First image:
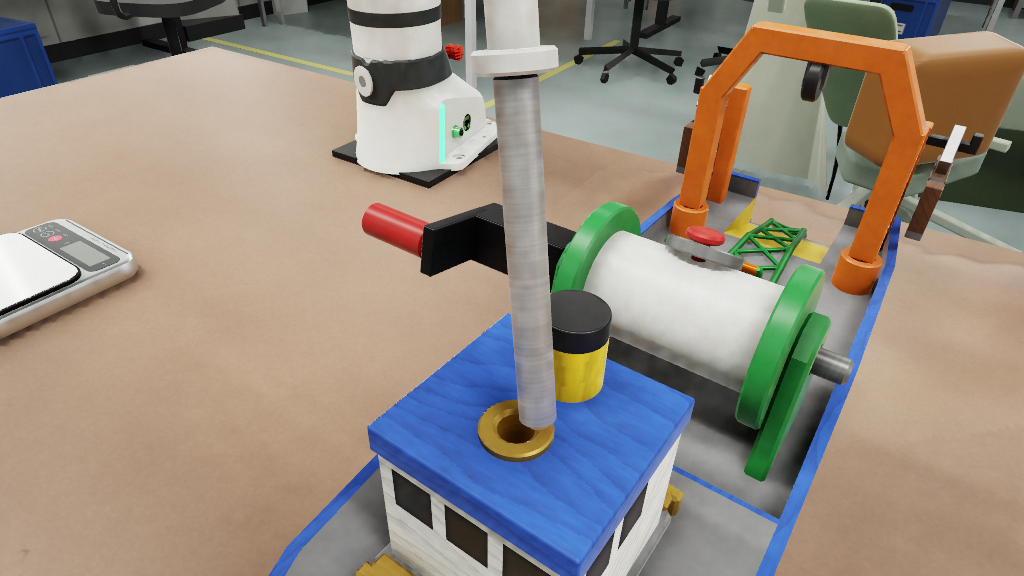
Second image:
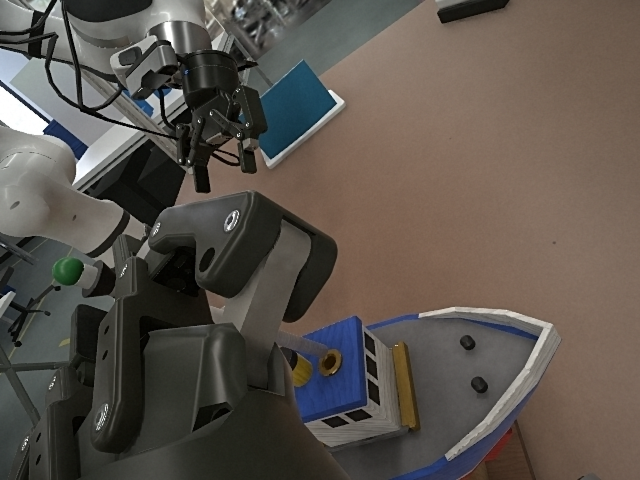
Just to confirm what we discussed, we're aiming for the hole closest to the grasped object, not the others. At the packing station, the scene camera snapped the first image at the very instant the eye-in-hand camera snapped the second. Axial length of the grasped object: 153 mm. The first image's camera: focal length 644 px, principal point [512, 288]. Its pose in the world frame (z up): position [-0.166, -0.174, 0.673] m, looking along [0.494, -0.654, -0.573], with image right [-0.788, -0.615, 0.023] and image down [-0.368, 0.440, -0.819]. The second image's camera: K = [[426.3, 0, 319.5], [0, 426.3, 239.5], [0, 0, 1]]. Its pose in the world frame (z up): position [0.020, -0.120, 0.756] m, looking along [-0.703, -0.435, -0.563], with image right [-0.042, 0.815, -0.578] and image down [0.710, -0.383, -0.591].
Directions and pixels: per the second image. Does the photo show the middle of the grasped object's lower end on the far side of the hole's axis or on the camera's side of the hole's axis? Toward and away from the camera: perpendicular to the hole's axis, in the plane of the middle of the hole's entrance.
far side

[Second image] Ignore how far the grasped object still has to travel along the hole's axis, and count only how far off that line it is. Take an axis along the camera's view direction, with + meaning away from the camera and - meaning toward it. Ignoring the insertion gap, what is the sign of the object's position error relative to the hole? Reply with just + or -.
+
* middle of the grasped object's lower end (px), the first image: [538, 424]
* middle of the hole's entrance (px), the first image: [516, 425]
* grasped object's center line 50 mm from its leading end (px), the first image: [523, 196]
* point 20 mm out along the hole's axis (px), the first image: [518, 357]
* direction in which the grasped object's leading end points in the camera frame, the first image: [0.07, 0.92, 0.37]
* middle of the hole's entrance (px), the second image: [329, 361]
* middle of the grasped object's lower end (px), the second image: [325, 352]
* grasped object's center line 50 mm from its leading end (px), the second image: [262, 332]
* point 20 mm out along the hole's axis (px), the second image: [309, 346]
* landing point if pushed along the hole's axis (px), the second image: [327, 354]
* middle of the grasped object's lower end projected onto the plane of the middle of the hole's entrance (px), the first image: [537, 434]

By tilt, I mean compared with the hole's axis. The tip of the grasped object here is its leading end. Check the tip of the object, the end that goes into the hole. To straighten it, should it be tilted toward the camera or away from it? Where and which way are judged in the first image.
Away from it

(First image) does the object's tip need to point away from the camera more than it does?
yes
